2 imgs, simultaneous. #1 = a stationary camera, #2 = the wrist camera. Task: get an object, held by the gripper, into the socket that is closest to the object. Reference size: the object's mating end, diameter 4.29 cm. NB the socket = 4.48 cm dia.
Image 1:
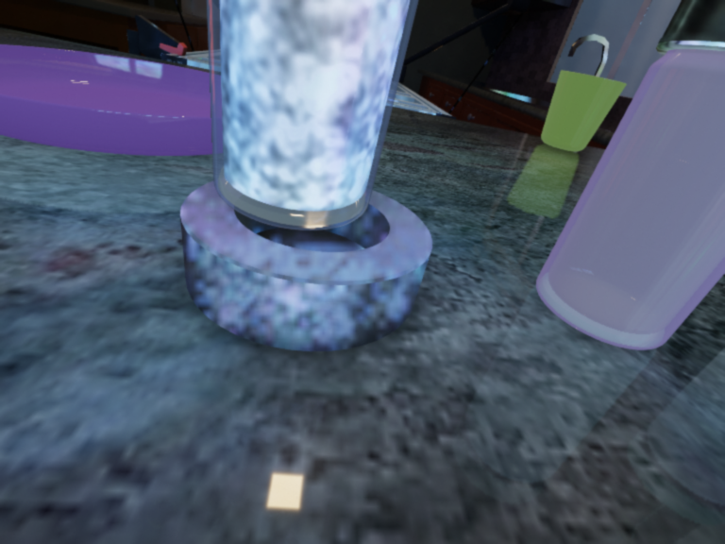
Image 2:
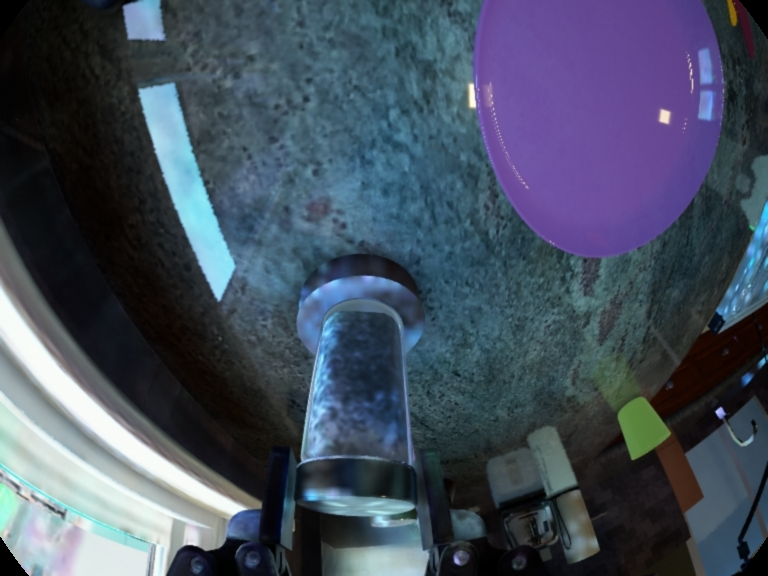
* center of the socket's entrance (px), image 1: (315, 213)
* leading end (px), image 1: (294, 194)
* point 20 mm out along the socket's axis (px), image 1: (324, 143)
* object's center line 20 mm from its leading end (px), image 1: (301, 123)
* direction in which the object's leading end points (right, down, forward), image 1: [-0.21, 0.78, 0.59]
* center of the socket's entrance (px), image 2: (361, 329)
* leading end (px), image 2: (362, 325)
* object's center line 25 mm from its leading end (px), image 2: (360, 364)
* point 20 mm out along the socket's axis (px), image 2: (363, 357)
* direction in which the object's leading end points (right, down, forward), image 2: [-0.01, -0.64, 0.77]
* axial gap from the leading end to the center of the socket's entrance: 4.1 mm
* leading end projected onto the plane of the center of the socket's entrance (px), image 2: (361, 320)
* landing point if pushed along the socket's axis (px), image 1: (293, 207)

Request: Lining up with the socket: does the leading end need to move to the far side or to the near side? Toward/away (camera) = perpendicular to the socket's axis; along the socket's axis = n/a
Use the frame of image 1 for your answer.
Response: near side

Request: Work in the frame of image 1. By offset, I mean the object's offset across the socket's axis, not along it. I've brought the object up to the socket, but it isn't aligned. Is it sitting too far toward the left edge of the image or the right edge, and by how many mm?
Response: The left edge, 6.5 mm

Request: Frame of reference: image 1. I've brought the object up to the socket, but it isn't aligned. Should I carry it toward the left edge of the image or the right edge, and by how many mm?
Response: The right edge, 6.5 mm

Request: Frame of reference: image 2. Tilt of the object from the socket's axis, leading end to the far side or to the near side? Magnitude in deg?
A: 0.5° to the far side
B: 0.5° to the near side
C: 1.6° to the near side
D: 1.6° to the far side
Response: C

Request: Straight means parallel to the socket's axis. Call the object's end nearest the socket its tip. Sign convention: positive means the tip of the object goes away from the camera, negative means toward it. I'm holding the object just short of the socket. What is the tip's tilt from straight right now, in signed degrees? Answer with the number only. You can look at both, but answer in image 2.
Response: -1.6
